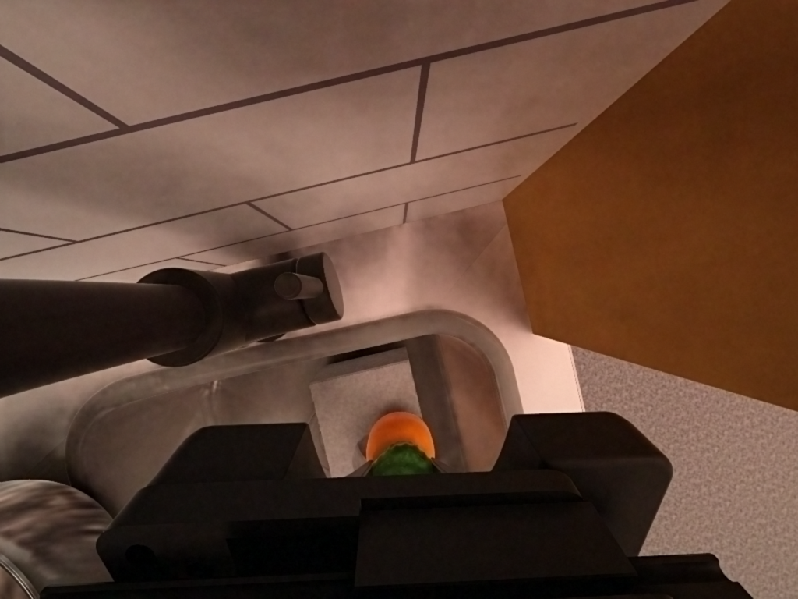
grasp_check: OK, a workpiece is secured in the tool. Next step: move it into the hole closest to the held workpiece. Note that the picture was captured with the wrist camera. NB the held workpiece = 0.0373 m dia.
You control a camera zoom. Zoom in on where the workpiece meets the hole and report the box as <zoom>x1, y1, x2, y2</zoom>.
<zoom>280, 340, 500, 560</zoom>
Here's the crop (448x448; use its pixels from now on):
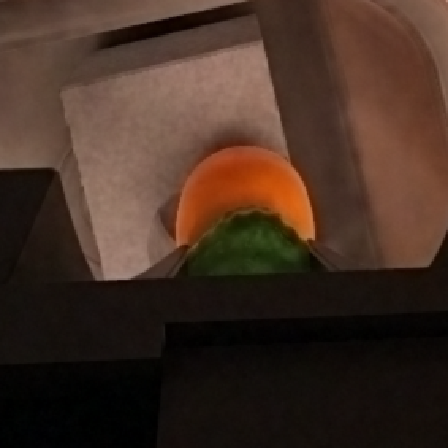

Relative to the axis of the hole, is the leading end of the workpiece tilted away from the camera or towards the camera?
away

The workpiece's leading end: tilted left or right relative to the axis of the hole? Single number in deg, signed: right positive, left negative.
0.5

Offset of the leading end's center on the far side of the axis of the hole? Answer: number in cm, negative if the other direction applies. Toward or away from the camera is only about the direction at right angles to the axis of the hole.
-1.6

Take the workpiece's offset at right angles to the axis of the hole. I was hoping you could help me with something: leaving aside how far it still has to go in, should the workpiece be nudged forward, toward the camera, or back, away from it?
back

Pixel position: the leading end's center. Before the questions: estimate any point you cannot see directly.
[244, 209]

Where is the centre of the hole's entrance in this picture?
[209, 244]

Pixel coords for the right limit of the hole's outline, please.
[272, 245]

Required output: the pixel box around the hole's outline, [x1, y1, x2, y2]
[147, 182, 272, 306]

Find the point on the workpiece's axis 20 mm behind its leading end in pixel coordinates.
[245, 244]

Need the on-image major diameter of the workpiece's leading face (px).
131

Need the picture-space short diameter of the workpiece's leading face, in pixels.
127

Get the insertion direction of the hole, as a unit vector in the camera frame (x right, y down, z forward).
[-0.02, -0.02, 1.00]

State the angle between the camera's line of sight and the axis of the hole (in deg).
30.2

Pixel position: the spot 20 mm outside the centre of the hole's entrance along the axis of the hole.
[206, 286]

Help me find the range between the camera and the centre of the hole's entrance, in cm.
20.7 cm

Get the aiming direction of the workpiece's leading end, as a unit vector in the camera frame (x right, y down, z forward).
[-0.01, 0.05, 1.00]

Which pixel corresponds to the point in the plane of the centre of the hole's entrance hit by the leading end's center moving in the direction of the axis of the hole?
[243, 192]
